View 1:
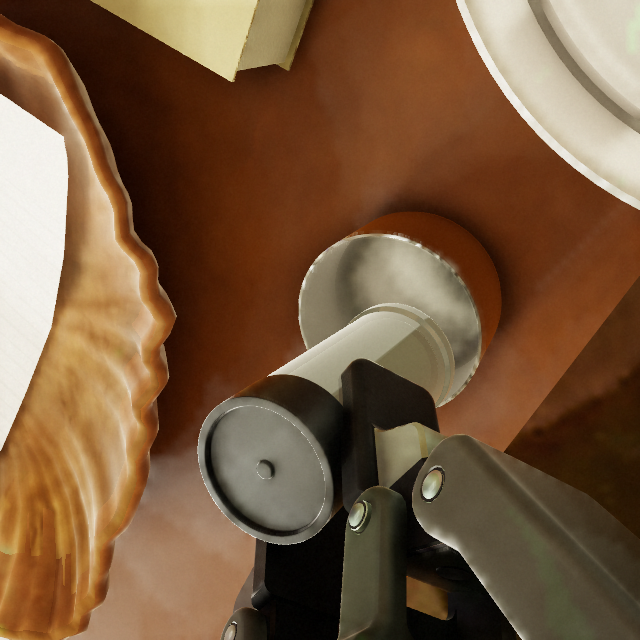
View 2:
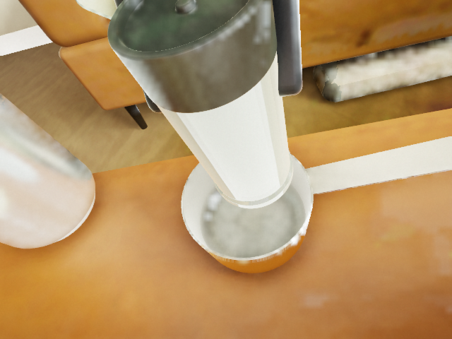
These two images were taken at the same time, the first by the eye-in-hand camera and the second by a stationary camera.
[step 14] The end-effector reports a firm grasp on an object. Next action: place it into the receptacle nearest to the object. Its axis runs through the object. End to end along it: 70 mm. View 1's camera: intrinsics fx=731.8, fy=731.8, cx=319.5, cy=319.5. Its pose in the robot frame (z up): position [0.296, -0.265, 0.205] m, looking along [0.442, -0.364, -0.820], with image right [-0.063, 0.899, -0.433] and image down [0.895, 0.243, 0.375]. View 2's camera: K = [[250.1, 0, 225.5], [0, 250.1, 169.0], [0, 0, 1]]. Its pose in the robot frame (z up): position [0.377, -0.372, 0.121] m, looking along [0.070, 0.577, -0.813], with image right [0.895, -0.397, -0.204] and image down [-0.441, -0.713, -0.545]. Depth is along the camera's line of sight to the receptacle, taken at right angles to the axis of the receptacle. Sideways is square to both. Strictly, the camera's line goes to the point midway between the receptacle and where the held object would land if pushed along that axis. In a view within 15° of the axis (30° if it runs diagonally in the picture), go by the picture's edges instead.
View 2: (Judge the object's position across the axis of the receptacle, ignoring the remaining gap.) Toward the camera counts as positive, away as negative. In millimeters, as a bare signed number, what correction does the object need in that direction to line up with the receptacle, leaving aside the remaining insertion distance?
7

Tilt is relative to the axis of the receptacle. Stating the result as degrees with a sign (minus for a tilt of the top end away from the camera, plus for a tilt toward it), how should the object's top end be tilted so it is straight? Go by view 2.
-4°

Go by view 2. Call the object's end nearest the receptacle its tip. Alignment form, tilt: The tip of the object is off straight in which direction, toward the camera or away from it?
The tip is off straight by 4° away from the camera.

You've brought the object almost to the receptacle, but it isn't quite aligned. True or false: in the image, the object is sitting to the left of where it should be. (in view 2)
False

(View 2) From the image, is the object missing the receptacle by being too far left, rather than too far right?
No

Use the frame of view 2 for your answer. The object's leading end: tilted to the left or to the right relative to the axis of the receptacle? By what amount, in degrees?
Right, 5°

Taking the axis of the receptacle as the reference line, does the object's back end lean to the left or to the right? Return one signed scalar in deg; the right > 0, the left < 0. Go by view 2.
-5
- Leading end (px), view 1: [397, 360]
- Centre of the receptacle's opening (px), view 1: [384, 328]
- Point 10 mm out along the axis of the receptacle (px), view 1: [371, 342]
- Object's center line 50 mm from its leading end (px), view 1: [311, 432]
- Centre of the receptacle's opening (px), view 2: [243, 192]
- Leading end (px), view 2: [252, 171]
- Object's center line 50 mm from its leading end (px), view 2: [215, 80]
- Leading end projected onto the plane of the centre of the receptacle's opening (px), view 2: [253, 174]
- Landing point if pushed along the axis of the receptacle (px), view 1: [400, 356]

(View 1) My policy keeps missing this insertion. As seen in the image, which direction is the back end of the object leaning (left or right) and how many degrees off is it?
Left, 5 degrees
